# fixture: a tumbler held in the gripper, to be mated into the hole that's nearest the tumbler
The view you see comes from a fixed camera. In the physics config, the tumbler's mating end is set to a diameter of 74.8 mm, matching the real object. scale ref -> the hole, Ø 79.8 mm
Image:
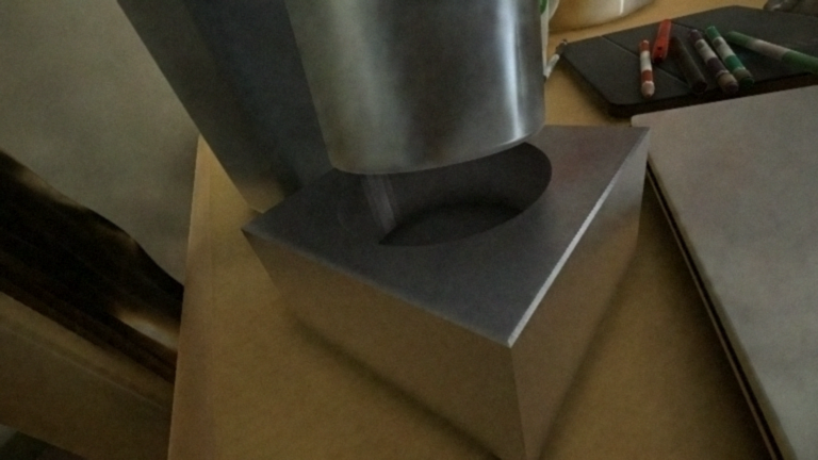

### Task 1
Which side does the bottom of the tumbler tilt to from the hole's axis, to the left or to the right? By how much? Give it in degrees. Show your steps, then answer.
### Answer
Bottom at (434, 142)
30 mm back along its center line: (419, 51)
If it were straight, that would be at (414, 53)
The difference has a component of 5.1 px to the right
At about 3.16 px/mm, that's 5.1 / 3.16 = 1.6 mm
Its top leans asin(1.6 / 30) = 3° that way, so its bottom points to the left
Answer: left, 3 degrees
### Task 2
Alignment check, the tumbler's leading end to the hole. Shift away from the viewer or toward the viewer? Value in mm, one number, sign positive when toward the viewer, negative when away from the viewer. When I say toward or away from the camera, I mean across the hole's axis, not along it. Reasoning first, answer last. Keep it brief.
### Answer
Bottom at (434, 142), hole at (438, 179)
Gap along the axis ≈ 14.3 mm
Pushed straight in, it lands at (442, 177)
Its miss has a component of 1.2 px away from the viewer
Scale that way ≈ 1.18 px/mm
Offset = 1.2 / 1.18 = 1.0 mm
Answer: 1.0
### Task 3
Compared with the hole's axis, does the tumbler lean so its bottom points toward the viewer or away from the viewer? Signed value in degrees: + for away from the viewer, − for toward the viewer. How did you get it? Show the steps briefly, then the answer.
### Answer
If it were straight, the tumbler would be seen about 69° from end-on
It's seen about 79° from end-on
Its top leans 79 - 69 = 10° away from the viewer, so its bottom points toward the viewer
Answer: -10
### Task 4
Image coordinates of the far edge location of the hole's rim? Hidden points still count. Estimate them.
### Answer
(430, 142)
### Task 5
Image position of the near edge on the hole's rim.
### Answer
(451, 241)
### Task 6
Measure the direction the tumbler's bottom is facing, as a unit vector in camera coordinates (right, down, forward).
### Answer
[0.19, 0.90, 0.40]
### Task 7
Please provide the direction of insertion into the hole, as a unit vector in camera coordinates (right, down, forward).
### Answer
[0.24, 0.80, 0.54]
